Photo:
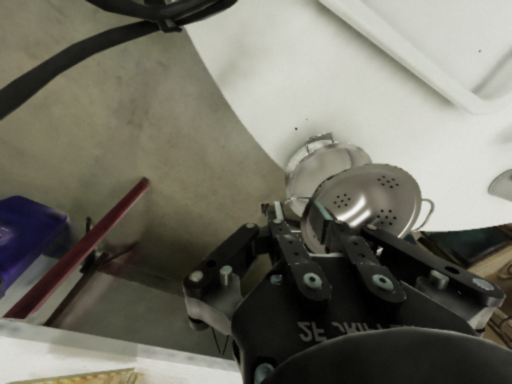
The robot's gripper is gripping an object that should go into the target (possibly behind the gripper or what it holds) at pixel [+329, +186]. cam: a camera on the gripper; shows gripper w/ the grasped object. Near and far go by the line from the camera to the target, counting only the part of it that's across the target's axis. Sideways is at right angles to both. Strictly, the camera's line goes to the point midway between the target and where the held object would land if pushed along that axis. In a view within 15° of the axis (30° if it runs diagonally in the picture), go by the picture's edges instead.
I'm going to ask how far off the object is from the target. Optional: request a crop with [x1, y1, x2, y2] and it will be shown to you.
[240, 100, 400, 260]
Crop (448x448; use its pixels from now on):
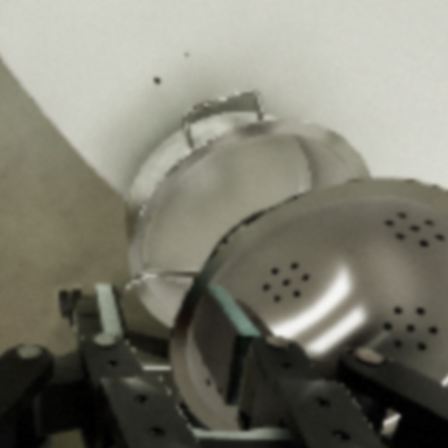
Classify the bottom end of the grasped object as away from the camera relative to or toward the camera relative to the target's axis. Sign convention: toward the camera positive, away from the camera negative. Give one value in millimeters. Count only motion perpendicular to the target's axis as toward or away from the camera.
-4.1
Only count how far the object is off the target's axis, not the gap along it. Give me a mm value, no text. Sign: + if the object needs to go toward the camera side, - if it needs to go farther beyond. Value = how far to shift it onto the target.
4.1
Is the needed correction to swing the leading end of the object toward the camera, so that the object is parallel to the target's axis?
Yes
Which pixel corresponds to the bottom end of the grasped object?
(277,273)
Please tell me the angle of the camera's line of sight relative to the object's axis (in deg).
37°
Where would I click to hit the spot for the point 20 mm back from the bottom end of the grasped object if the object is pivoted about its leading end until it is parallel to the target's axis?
(305,304)
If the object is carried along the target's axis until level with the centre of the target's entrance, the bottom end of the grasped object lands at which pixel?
(256,249)
